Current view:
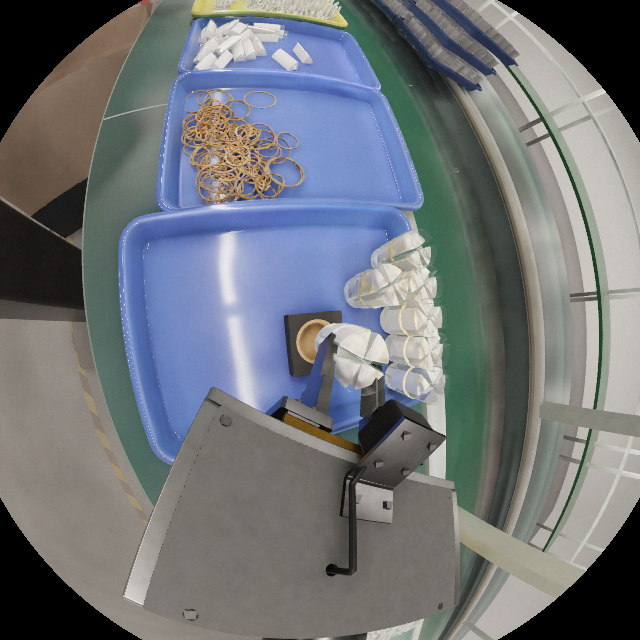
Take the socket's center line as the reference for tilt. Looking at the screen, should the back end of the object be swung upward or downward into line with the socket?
upward

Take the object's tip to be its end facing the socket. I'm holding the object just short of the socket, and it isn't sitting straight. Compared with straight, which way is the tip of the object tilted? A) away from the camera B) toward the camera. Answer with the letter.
A

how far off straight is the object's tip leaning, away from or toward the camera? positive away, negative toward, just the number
+5.8°

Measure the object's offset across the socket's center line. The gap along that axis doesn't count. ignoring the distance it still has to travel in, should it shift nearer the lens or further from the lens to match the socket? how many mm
nearer the lens, 4 mm

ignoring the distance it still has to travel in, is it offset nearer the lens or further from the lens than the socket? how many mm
further from the lens, 4 mm

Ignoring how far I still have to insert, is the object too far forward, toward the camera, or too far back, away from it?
It's too far back.
